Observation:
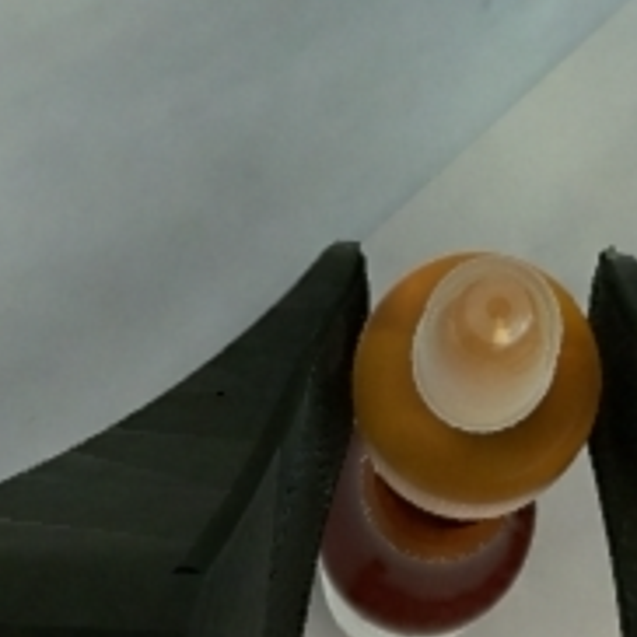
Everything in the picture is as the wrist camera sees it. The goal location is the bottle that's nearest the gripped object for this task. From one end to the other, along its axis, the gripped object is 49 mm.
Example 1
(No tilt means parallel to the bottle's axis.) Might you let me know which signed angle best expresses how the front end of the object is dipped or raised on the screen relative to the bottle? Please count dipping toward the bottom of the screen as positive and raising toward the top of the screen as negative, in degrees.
-8°

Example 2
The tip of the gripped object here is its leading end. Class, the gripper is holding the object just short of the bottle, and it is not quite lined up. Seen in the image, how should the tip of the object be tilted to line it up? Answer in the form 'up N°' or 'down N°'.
down 8°

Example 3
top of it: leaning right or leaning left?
left

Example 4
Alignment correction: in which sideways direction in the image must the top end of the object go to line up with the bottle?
Right

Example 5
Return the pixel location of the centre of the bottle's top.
(449, 450)

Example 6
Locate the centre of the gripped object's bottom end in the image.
(471, 389)

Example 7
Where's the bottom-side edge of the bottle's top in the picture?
(447, 530)

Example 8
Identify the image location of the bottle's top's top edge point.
(451, 380)

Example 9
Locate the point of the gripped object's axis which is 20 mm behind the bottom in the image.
(478, 358)

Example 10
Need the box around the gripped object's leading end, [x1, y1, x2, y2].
[355, 277, 586, 519]

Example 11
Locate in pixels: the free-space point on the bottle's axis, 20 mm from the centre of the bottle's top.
(462, 416)

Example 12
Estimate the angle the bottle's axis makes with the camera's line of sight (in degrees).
15

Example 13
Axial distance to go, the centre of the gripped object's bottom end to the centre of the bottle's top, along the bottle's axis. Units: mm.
Unclear when looking along the axis: probably 26 to 42 mm. A look from the side would settle it.

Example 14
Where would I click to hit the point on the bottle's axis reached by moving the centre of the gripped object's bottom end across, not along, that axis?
(471, 390)

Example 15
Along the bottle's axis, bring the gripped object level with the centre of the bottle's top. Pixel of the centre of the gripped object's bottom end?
(449, 450)

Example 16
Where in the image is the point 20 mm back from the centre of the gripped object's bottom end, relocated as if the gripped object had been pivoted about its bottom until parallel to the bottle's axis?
(491, 335)
